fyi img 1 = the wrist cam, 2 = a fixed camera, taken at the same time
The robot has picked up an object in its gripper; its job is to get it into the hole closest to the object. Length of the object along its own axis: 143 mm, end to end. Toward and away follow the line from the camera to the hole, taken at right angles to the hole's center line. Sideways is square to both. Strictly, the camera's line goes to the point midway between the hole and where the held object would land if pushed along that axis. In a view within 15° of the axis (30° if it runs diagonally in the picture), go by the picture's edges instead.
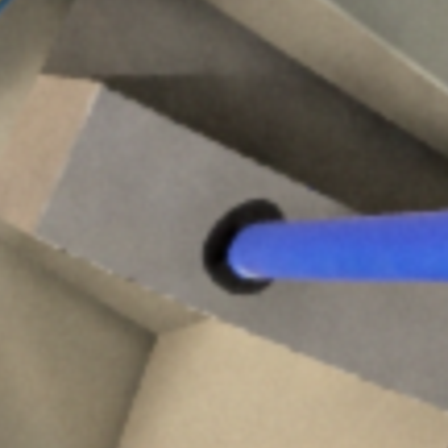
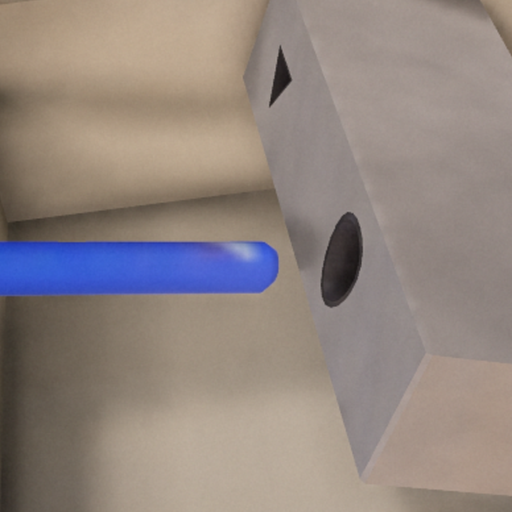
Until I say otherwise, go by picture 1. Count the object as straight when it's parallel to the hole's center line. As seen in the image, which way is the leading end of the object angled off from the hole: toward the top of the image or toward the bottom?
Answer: bottom
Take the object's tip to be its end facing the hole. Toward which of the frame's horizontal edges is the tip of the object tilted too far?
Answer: Toward the bottom edge
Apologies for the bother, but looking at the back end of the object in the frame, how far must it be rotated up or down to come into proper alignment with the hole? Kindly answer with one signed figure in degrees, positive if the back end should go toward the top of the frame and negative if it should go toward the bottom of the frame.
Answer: -8°
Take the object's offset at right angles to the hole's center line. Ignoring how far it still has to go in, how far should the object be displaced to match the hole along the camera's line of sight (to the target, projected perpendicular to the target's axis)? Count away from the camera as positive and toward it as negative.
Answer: +4.1 mm
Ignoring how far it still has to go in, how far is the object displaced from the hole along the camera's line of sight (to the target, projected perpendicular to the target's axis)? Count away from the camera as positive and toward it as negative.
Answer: -4.1 mm
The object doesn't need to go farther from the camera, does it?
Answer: Yes, it does.
